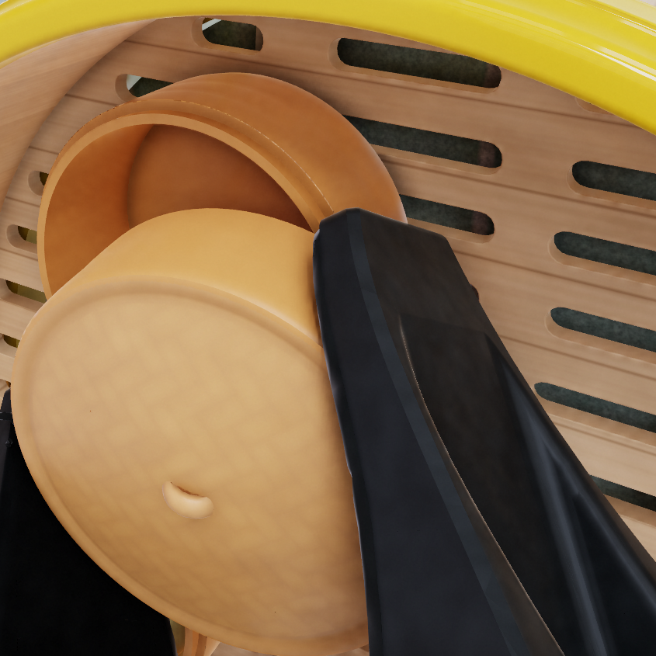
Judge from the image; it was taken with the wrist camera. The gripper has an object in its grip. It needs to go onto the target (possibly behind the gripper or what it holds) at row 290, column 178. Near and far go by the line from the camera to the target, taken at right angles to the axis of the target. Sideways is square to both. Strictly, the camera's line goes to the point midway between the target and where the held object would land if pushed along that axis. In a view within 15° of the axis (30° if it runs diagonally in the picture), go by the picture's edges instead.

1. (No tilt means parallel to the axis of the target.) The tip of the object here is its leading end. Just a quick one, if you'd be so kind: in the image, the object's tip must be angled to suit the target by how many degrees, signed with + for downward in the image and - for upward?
+7.3°
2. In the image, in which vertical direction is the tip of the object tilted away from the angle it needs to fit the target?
Up
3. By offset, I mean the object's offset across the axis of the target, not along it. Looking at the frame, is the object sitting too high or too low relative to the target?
Too low
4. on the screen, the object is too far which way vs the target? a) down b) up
a
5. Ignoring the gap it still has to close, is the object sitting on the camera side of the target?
Yes
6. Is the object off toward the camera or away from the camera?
toward the camera
